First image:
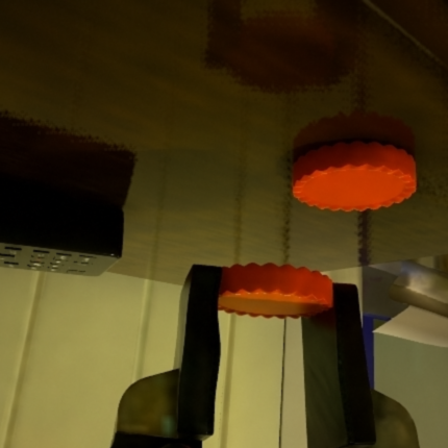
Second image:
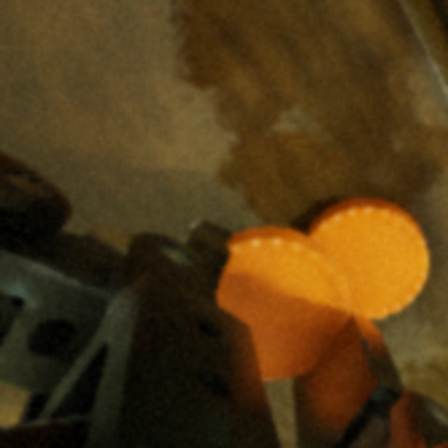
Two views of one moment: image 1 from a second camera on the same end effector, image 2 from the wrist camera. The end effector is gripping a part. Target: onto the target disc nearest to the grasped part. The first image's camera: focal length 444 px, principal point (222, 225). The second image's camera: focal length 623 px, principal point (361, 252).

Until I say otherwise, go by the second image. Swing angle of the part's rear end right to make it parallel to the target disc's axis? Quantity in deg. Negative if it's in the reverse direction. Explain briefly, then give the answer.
Leading end at (271, 297)
10 mm back along its center line: (268, 320)
If it were straight, that would be at (266, 323)
The difference has a component of 1.7 px right
At about 5.22 px/mm, that's 1.7 / 5.22 = 0.3 mm
Its rear end leans asin(0.3 / 10) = 2° that way, so its leading end points left
Answer: -2
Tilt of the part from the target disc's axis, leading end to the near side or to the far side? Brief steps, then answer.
If it were straight, the part would be seen about 31° from end-on
It's seen about 26° from end-on
Its rear end leans 31 - 26 = 5° to the near side, so its leading end points to the far side
Answer: Far side
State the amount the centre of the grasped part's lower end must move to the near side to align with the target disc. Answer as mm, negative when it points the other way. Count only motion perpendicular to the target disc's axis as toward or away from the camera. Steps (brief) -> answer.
The second image: leading end at (271, 297), target disc at (365, 266)
The first image: leading end at (269, 280), target disc at (352, 192)
Let g be the gap along the axis, d the offset away from the second image's camera, and s the offset to the right in the second image
s ≈ -20.6 mm
In the second image it looks 5.2 mm out along the axis: 0.46 g + 0.88 d + 0.13 s = 5.2
In the first image it looks 22.2 mm out along the axis: 0.93 g + 0.37 d - 0.02 s = 22.2
Solving: g = 25.1 mm, d = -4.2 mm
Answer: -4.2
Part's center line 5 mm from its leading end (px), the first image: (268, 299)
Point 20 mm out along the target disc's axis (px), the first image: (352, 265)
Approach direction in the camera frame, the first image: [0.08, -0.95, 0.29]
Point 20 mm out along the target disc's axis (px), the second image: (367, 308)
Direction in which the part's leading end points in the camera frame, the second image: [-0.06, -0.37, 0.93]
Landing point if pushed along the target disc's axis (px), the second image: (282, 246)
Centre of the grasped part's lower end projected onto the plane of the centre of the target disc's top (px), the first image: (273, 190)
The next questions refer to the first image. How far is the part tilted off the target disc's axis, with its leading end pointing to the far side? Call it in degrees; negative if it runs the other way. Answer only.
5
